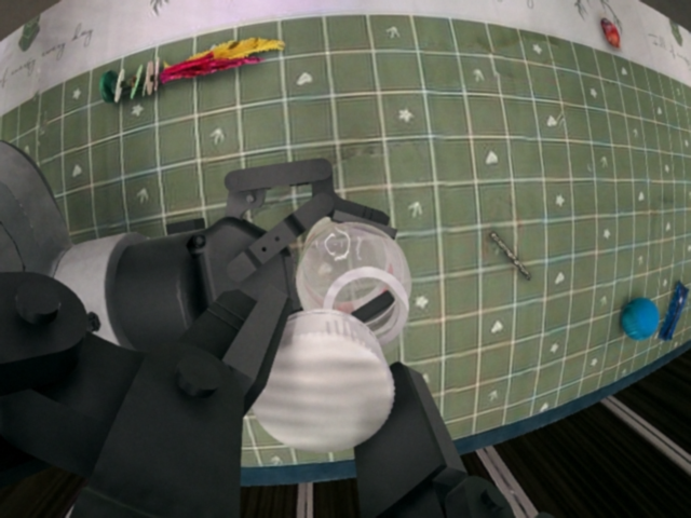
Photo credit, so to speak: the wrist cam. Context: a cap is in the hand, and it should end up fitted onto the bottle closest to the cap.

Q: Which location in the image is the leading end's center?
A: (321, 366)

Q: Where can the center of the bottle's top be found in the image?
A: (366, 310)

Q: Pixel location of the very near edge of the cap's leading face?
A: (304, 309)

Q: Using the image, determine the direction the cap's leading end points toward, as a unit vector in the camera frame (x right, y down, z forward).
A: [-0.08, -0.16, 0.98]

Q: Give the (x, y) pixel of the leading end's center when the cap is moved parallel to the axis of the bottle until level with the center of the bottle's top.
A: (319, 312)
